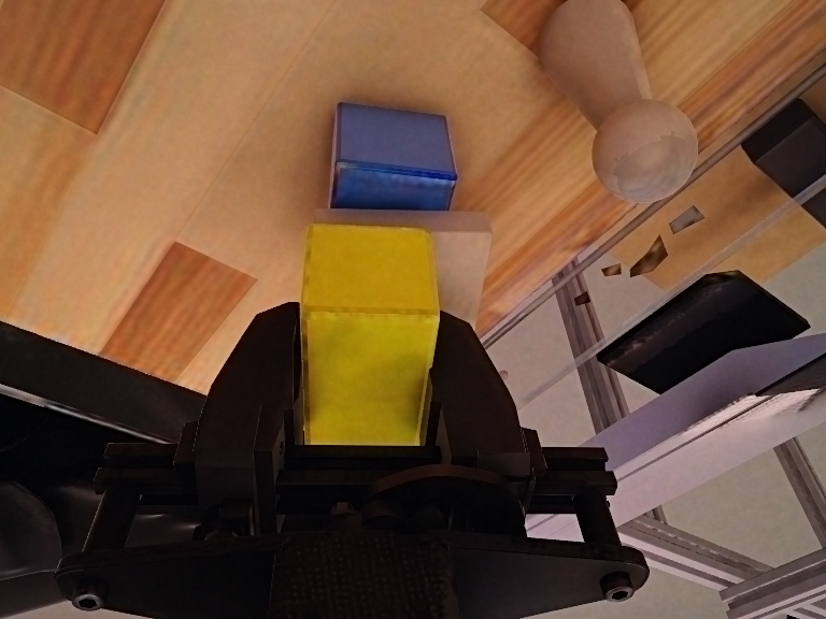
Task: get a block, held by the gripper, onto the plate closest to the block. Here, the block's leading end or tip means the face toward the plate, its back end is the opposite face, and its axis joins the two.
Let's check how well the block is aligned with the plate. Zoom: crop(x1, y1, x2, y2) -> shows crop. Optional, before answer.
crop(130, 70, 560, 500)
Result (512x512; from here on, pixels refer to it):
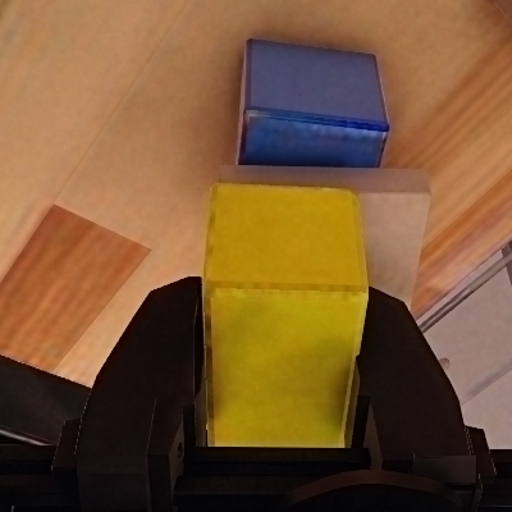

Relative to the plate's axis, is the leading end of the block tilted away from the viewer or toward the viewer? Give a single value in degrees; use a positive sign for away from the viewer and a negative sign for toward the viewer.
1

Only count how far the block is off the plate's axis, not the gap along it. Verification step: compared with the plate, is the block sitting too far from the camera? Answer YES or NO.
YES

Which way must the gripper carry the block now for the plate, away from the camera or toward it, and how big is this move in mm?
Toward the camera, 1 mm.

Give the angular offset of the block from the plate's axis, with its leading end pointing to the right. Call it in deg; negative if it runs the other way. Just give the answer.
0

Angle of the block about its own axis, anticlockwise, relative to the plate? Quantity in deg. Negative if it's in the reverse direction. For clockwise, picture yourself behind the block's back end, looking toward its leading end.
-1

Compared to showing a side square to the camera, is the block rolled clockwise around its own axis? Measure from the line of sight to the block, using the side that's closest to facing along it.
yes

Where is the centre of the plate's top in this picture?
(320, 273)

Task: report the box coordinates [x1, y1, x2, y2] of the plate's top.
[215, 189, 434, 341]

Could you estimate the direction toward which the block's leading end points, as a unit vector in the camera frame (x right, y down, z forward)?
[-0.05, -0.70, 0.71]

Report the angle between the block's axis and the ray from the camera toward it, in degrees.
45°

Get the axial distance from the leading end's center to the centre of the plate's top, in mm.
5 mm

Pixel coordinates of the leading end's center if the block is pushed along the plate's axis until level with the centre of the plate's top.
(279, 279)
